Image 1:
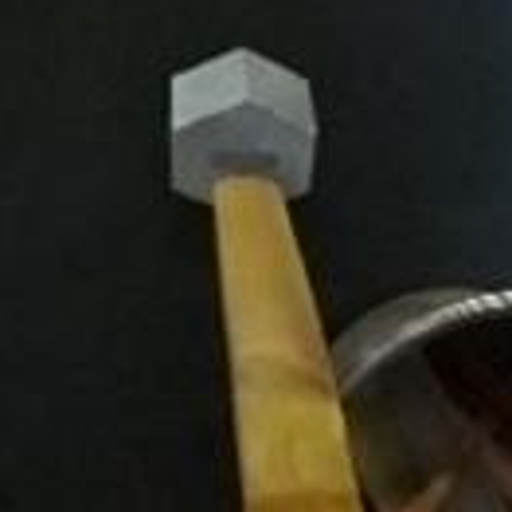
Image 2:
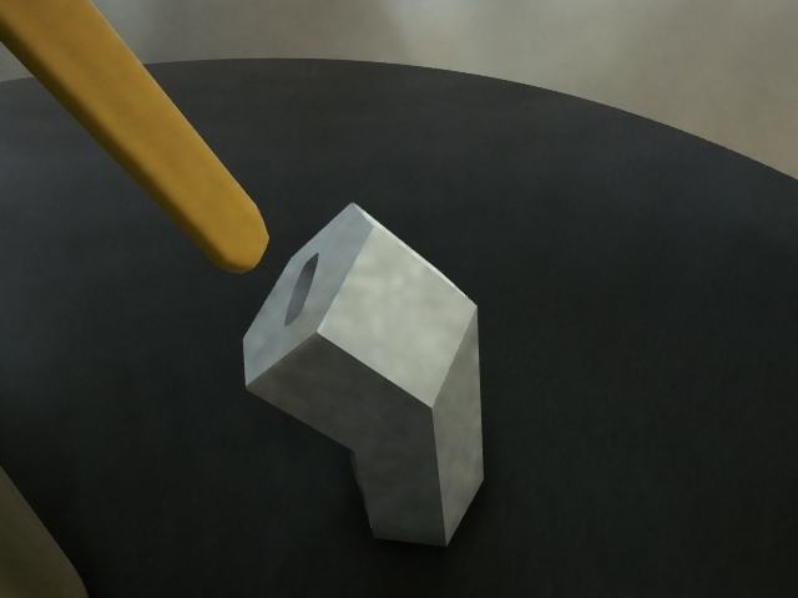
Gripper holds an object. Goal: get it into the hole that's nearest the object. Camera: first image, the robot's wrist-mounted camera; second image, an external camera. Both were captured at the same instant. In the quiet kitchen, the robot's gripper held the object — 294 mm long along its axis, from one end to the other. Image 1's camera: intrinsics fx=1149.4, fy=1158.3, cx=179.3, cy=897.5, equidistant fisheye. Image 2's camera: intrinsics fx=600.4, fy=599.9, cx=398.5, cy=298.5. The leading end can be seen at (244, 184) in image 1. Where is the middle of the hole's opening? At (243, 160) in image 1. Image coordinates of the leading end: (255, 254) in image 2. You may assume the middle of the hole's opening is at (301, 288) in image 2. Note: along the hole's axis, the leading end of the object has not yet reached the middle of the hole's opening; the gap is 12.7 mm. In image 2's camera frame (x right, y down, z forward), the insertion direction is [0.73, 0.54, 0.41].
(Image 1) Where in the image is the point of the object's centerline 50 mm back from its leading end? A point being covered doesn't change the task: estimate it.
(256, 253)
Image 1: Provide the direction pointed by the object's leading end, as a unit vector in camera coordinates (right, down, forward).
[-0.02, -0.85, 0.53]
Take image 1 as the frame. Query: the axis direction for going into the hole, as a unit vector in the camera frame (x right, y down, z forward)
[-0.02, -0.96, 0.28]
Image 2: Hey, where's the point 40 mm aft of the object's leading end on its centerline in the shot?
(109, 95)
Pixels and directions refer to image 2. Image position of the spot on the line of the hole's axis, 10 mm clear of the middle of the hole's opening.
(264, 262)
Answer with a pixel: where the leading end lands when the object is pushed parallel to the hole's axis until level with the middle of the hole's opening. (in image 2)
(302, 287)
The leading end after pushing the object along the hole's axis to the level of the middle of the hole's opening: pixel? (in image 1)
(242, 160)
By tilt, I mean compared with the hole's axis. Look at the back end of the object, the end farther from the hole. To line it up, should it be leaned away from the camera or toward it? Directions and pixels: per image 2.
Away
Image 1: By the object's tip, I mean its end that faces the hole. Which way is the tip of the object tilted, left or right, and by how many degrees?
Left, 1.5 degrees
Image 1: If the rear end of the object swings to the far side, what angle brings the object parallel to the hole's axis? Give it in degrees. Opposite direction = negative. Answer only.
+16.0
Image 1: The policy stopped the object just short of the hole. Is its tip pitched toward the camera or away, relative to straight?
Its tip is pitched away from the camera.
